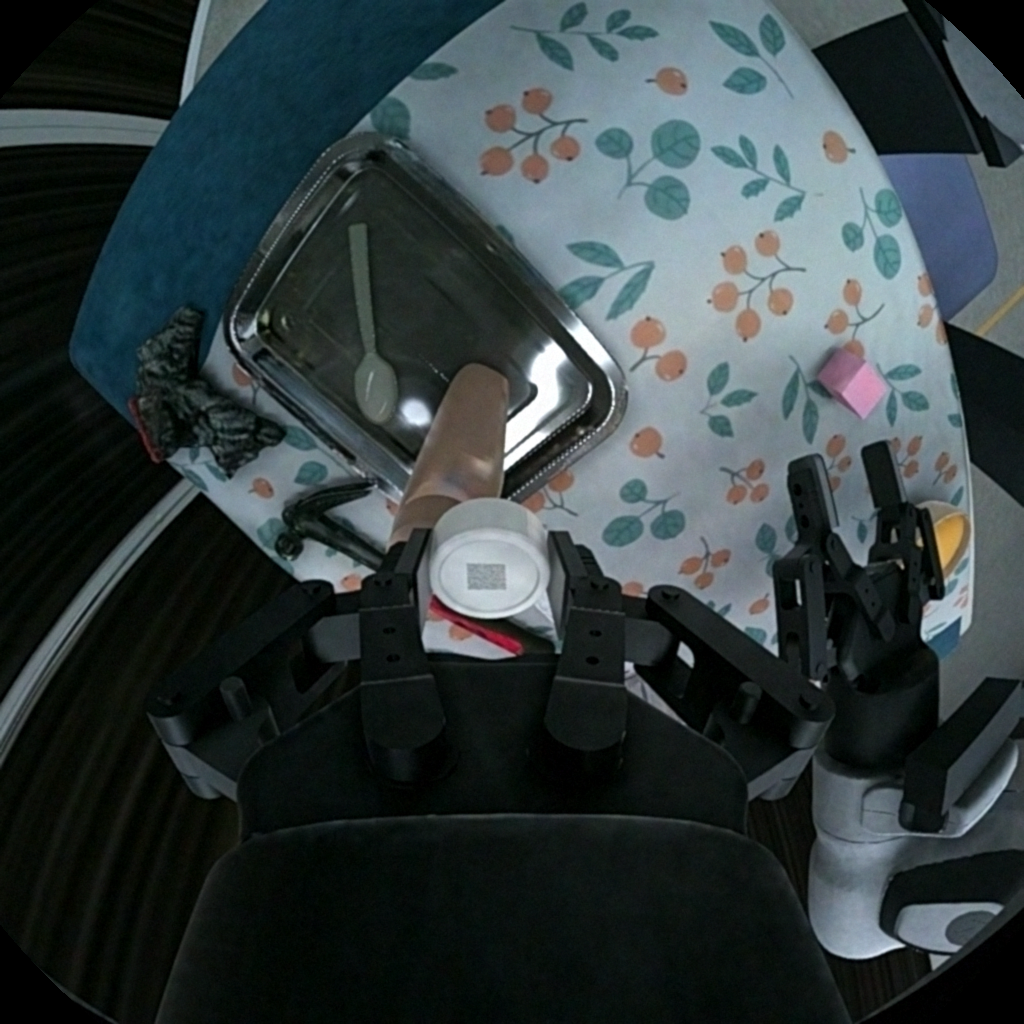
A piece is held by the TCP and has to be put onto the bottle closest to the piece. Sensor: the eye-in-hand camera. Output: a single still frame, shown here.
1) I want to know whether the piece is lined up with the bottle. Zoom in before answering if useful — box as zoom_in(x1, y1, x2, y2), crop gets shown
zoom_in(270, 330, 620, 680)
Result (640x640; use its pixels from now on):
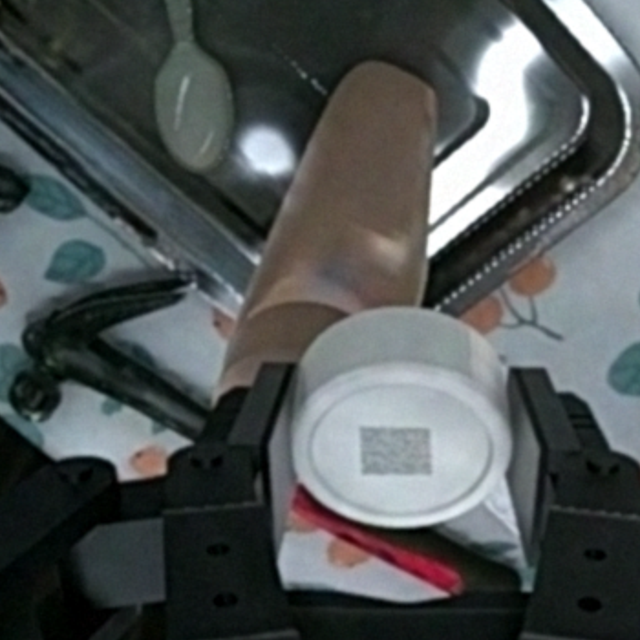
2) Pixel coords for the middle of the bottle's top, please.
(296, 421)
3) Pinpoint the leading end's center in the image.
(400, 392)
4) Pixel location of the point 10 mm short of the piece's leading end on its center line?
(400, 426)
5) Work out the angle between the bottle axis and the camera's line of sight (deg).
42
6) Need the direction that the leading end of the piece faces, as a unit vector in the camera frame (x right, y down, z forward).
[-0.04, -0.58, 0.81]
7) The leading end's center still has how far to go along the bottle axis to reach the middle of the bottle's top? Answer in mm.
3.6 mm
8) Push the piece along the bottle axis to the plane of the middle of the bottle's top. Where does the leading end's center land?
(401, 381)
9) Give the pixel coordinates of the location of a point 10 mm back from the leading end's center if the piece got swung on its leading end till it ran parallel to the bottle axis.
(397, 425)
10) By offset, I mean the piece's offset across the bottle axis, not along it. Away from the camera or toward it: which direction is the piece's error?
Toward the camera.
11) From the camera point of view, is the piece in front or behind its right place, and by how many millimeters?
In front, 15.0 mm
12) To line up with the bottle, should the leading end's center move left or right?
Left
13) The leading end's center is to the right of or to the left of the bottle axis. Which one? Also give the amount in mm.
19.9 mm right
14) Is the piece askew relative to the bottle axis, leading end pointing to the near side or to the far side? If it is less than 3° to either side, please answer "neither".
neither
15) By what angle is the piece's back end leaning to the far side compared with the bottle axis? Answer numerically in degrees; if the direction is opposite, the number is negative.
1
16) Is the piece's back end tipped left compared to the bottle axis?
No
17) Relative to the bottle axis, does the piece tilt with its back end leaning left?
No
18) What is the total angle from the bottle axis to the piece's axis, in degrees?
3
